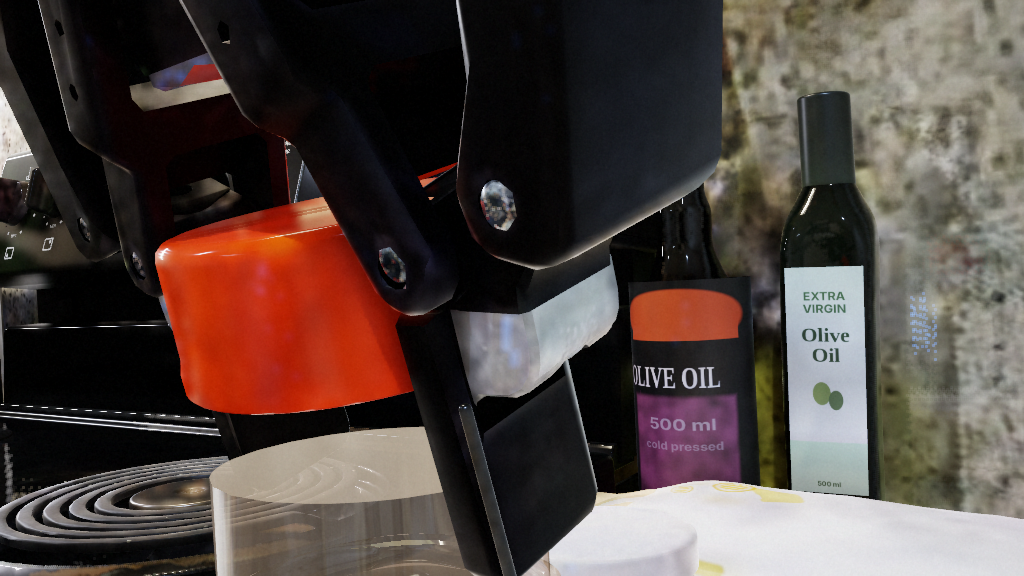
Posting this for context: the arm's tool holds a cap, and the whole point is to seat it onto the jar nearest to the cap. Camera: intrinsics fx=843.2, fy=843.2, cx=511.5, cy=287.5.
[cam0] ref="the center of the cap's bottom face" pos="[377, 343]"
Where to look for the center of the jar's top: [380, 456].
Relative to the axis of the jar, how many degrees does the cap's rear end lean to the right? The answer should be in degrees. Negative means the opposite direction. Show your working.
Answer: Leading end at [377, 343]
10 mm back along its center line: [363, 282]
If it were straight, that would be at [374, 279]
The difference has a component of 10.5 px to the left
At about 6.56 px/mm, that's 10.5 / 6.56 = 1.6 mm
Its rear end leans asin(1.6 / 10) = 9° that way, so its leading end points to the right
=> -9
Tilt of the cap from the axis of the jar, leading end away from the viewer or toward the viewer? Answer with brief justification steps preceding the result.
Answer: If it were straight, the cap would be seen about 86° from end-on
It's seen about 76° from end-on
Its rear end leans 86 - 76 = 10° toward the viewer, so its leading end points away from the viewer
=> away
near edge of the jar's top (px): [382, 496]
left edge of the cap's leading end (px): [190, 384]
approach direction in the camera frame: [0.05, 1.00, 0.01]
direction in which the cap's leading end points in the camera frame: [0.18, 0.96, 0.22]
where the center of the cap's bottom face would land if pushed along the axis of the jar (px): [383, 456]
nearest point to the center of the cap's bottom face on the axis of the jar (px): [374, 343]
